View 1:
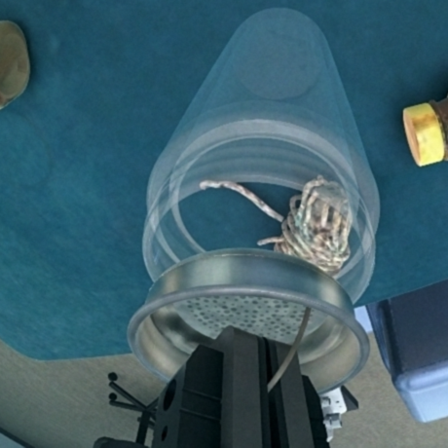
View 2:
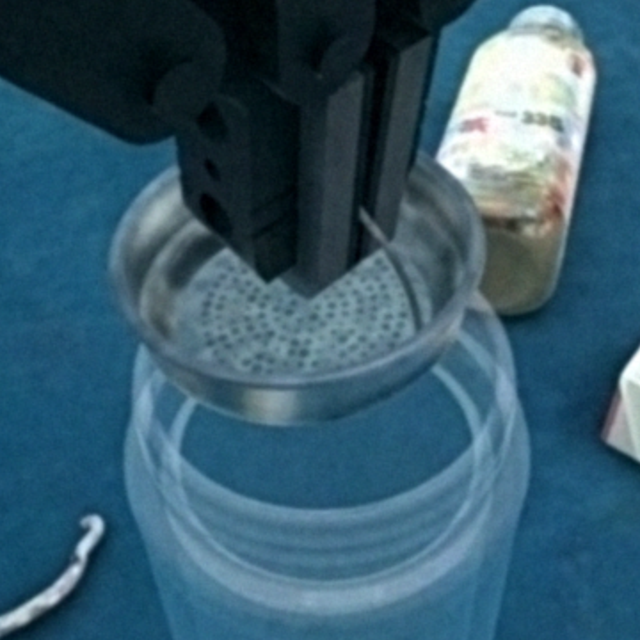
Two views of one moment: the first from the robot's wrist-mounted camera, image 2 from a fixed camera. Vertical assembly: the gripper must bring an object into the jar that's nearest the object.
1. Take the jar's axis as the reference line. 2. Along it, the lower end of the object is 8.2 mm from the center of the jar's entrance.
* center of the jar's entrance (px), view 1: [256, 272]
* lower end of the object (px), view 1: [250, 306]
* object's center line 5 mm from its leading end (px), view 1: [249, 323]
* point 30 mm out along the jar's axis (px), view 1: [246, 382]
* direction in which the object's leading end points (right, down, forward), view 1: [-0.01, -0.56, 0.83]
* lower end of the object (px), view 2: [303, 310]
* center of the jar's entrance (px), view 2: [322, 354]
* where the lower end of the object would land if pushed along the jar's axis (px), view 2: [305, 347]
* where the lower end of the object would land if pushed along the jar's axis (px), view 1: [253, 280]

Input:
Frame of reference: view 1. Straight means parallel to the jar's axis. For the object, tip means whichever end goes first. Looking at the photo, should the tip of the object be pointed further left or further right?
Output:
It should be pointed further right.

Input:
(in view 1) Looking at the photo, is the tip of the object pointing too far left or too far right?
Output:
It's pointing too far left.

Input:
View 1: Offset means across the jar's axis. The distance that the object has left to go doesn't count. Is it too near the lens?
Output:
No

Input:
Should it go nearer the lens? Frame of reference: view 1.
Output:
Yes

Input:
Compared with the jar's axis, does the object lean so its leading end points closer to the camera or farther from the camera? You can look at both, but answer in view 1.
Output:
closer

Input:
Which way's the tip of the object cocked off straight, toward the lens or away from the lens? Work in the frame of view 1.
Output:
Toward

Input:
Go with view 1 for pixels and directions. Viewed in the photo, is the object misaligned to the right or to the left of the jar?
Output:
Left

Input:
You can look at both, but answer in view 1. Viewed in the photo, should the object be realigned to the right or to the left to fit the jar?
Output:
Right

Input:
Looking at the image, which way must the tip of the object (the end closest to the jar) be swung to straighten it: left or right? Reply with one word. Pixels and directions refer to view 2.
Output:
left

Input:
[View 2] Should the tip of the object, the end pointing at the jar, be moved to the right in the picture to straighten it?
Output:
No
